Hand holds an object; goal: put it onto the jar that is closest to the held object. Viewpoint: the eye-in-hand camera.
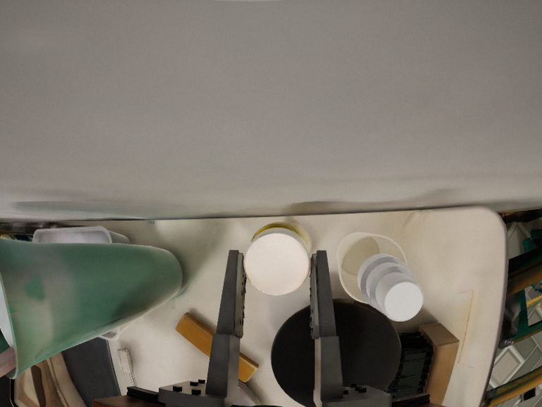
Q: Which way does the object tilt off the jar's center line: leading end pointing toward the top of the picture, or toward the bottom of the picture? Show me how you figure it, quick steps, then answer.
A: Leading end at (278, 258)
10 mm back along its center line: (277, 262)
If it were straight, that would be at (273, 260)
The difference has a component of 2.3 px toward the bottom of the picture
At about 2.11 px/mm, that's 2.3 / 2.11 = 1.1 mm
Its tail end leans asin(1.1 / 10) = 6° that way, so its leading end points toward the top of the picture
=> Up
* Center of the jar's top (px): (271, 251)
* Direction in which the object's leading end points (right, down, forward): [0.07, -0.02, 1.00]
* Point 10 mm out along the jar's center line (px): (266, 253)
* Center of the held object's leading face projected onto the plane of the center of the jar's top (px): (283, 255)
